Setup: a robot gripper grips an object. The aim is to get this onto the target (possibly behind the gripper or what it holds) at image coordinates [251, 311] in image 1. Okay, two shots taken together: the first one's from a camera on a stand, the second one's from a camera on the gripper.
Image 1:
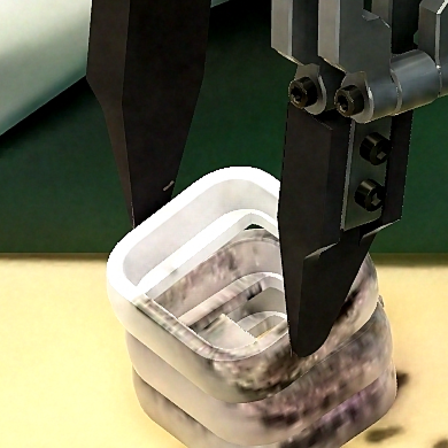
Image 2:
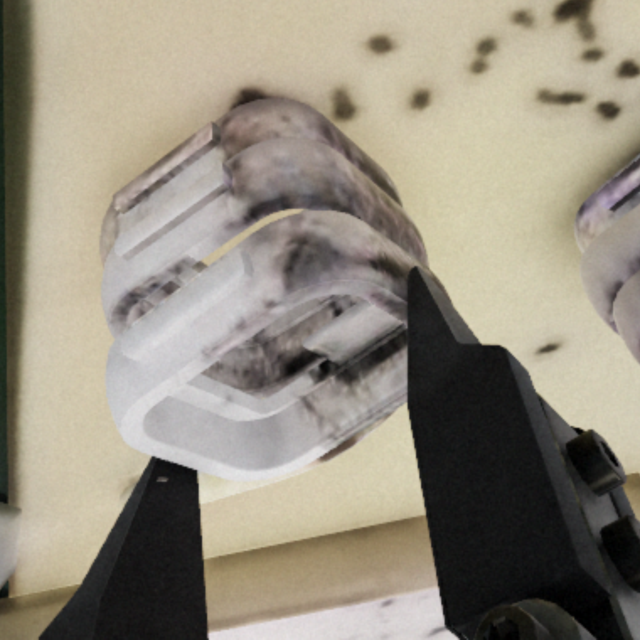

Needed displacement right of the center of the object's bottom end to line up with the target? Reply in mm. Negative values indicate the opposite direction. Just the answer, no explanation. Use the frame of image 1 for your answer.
0.3
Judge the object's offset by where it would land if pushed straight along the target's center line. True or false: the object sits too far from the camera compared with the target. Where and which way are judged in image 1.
False
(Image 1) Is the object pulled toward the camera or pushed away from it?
pulled
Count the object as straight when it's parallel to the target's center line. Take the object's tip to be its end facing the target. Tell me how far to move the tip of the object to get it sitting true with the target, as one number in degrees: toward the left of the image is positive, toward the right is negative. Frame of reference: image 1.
4.0°
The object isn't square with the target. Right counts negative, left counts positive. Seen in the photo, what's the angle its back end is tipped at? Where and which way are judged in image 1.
4.0°
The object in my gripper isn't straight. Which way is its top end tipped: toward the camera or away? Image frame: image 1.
Toward the camera.
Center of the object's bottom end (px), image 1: (246, 299)
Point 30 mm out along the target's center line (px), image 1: (222, 196)
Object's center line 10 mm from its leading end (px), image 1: (234, 266)
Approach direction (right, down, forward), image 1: [0.20, 0.77, 0.60]
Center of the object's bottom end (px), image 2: (277, 328)
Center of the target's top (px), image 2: (269, 309)
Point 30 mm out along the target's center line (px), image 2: (292, 486)
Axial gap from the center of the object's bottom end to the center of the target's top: 3.9 mm
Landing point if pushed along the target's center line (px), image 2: (274, 309)
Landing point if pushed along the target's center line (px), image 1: (250, 313)
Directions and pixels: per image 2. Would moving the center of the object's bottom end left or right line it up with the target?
Left
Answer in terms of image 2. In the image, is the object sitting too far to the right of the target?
Yes
